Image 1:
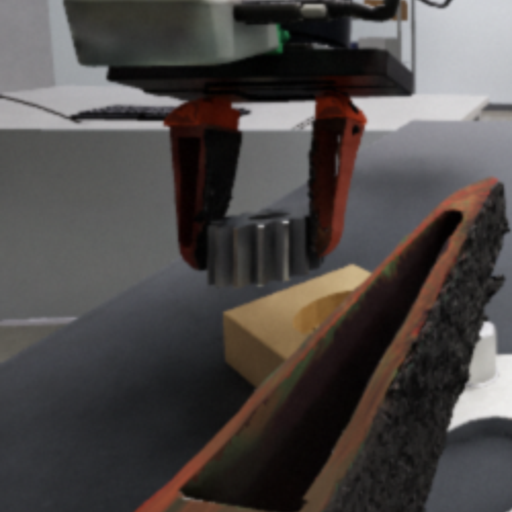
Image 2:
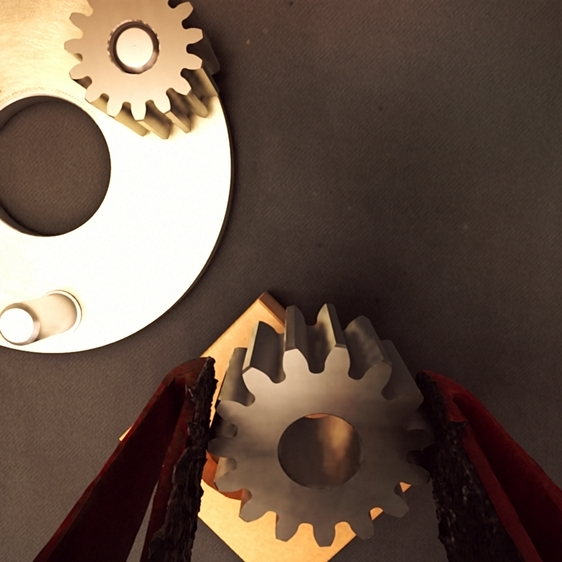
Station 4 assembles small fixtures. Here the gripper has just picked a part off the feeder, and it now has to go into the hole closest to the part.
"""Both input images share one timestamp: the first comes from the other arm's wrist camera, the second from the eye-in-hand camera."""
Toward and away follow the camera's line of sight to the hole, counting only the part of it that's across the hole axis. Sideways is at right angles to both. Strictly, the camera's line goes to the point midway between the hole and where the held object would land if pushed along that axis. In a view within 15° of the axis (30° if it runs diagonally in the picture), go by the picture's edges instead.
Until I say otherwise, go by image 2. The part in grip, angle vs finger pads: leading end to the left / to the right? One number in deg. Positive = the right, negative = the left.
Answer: 1
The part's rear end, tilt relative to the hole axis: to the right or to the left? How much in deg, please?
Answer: 3 deg right
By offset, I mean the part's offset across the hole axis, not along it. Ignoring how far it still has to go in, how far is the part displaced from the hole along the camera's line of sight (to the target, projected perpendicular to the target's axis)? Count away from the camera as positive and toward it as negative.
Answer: -32.3 mm
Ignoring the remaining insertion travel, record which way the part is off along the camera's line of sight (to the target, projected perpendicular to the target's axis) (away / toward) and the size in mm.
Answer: Toward, 32.3 mm
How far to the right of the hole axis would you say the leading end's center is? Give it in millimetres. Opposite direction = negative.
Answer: 15.0
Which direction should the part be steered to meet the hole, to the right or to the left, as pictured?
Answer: It should be steered to the left.
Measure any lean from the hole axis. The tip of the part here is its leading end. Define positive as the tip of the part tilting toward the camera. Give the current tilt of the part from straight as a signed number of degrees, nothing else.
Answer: 9
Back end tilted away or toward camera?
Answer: away
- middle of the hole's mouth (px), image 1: x=342, y=310
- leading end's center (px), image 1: x=268, y=271
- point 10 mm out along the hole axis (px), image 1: x=341, y=292
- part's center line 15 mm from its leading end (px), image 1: x=269, y=238
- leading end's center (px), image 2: x=314, y=388
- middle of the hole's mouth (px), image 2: x=250, y=439
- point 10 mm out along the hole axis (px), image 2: x=246, y=453
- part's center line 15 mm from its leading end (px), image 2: x=317, y=422
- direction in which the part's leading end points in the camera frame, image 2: [0.02, -0.24, 0.97]
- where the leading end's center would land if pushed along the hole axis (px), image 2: x=311, y=350
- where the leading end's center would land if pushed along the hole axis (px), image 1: x=271, y=349
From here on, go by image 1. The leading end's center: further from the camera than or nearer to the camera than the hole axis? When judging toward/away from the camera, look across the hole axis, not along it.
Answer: nearer
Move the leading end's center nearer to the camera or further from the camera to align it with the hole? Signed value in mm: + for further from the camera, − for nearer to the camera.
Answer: 20.7
